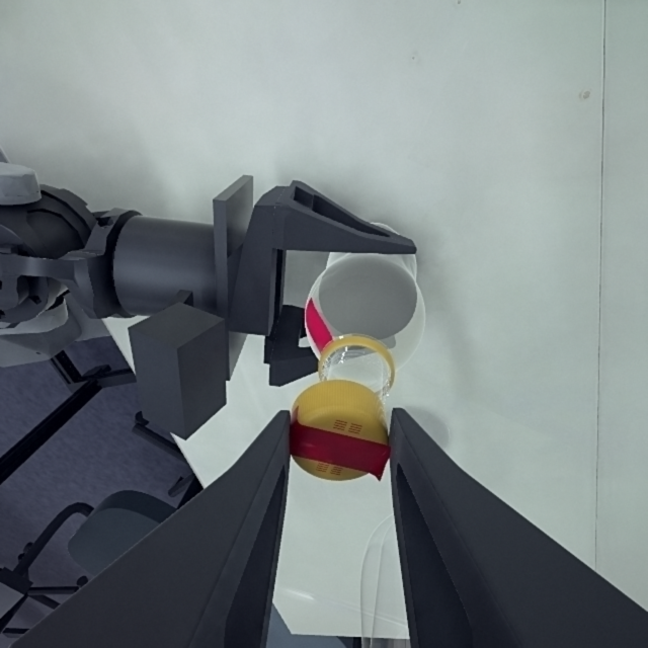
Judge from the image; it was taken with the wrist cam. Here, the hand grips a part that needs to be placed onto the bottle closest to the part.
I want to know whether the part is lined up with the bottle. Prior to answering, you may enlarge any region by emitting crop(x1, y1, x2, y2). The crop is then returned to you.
crop(190, 260, 410, 480)
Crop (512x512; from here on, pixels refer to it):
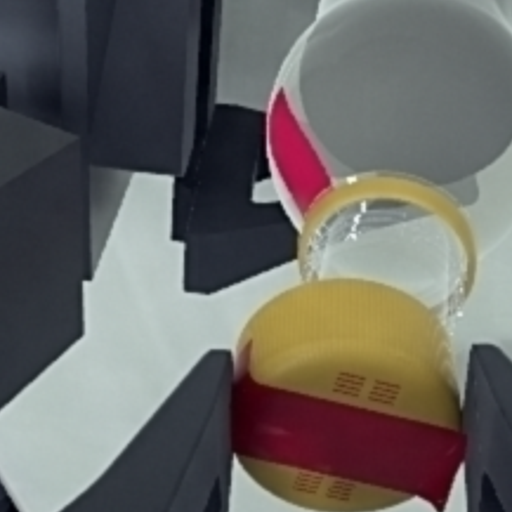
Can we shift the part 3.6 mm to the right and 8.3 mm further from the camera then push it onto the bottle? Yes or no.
No. Tilt the part's tail end 8 degrees to the left, pivoting on its leading end. Then make that move, and slide it straight on.
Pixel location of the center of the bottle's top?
[379, 309]
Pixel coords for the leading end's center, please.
[343, 366]
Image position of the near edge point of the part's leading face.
[358, 278]
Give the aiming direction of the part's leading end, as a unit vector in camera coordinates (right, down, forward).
[0.02, -0.48, 0.88]
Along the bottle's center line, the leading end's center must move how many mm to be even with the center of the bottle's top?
23.4 mm
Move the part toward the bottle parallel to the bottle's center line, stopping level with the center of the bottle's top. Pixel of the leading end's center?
[364, 264]
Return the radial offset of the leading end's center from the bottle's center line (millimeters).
9.1
